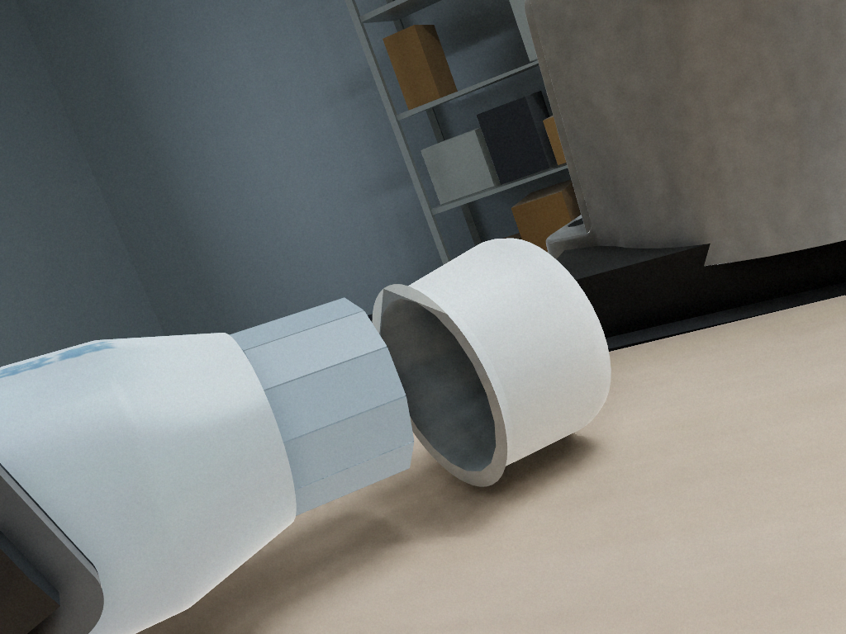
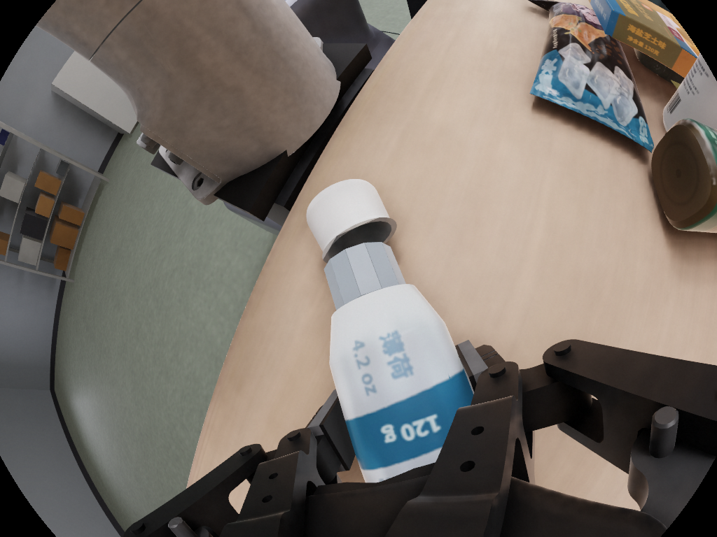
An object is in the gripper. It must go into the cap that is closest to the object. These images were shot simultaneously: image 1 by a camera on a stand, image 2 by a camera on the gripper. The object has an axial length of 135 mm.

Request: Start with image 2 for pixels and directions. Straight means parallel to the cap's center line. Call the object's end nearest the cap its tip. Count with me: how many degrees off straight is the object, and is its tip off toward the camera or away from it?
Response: 5 degrees, away from the camera.
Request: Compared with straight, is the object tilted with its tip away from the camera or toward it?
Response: It's tilted with its tip away from the camera.
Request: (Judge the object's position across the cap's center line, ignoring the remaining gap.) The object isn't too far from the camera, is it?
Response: No, it isn't.
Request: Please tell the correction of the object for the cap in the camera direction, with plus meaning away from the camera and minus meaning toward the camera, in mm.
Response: +3.8 mm
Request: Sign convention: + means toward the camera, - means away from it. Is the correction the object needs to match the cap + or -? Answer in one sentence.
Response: The correction is -.
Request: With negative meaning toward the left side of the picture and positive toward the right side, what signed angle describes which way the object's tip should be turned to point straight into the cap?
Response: -6°
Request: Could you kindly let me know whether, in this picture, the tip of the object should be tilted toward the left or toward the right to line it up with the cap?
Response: The tip should be tilted toward the left.
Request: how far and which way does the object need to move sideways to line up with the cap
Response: 4.9 mm right
